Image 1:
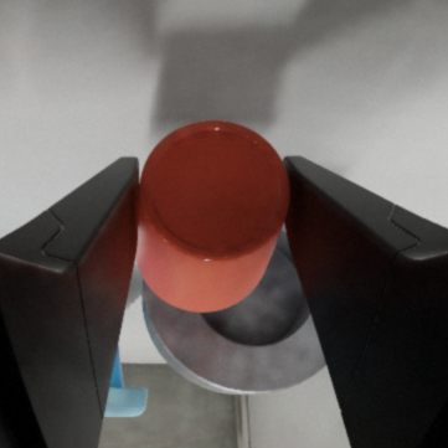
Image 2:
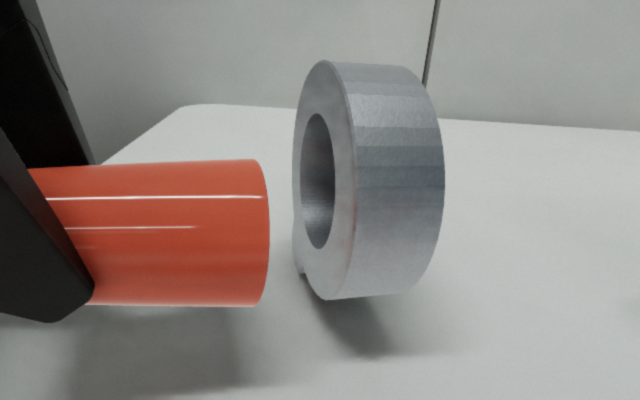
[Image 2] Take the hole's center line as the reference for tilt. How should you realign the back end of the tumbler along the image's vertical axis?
Tilt it down
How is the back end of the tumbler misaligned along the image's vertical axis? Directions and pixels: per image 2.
Tilted up
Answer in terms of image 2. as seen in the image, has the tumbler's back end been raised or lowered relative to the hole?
it's been raised.
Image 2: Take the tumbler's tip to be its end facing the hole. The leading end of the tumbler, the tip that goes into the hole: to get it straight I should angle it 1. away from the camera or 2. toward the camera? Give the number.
2
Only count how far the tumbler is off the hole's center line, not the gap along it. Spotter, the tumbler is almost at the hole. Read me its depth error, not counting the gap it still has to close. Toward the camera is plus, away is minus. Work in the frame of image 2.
+17.4 mm
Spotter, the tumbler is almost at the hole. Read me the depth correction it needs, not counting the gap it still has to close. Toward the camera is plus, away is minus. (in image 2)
-17.4 mm
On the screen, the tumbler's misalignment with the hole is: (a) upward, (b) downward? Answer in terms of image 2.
(b) downward
